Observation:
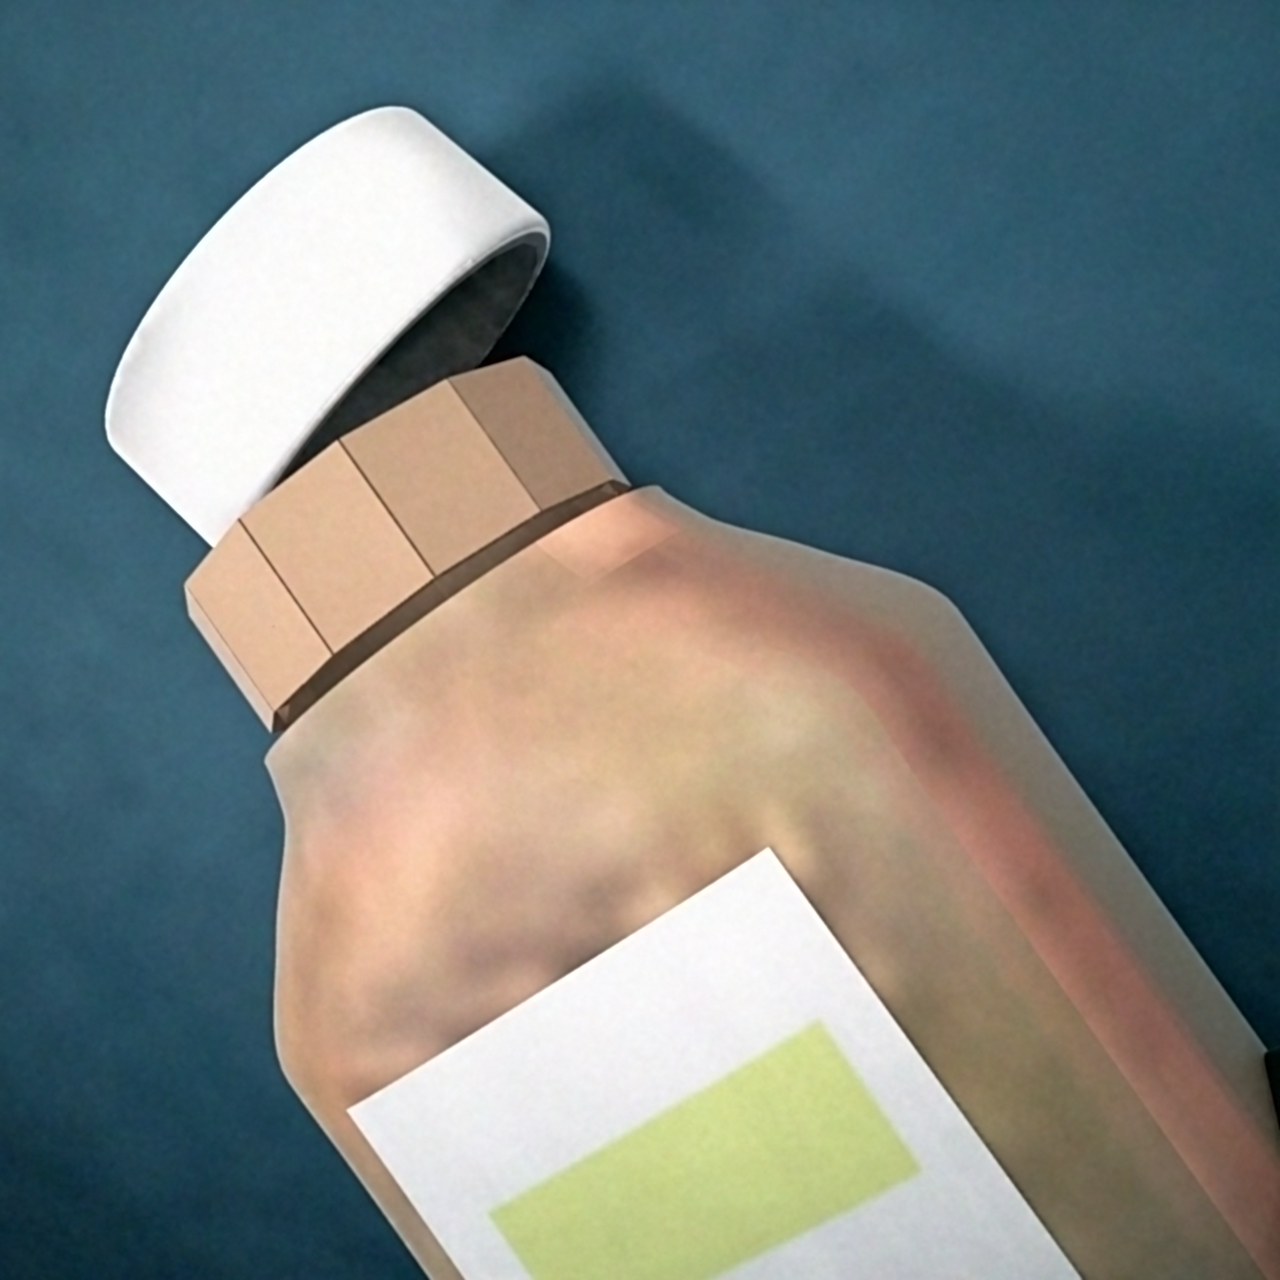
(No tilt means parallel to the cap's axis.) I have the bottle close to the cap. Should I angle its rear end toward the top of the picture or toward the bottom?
Top

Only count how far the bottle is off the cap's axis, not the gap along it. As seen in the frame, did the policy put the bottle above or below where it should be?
Below

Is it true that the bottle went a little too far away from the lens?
No

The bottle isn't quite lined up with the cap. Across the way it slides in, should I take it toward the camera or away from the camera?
away

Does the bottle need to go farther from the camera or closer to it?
Farther from the camera, by 10.5 mm.

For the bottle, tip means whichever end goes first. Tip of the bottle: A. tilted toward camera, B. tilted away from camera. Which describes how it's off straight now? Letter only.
B
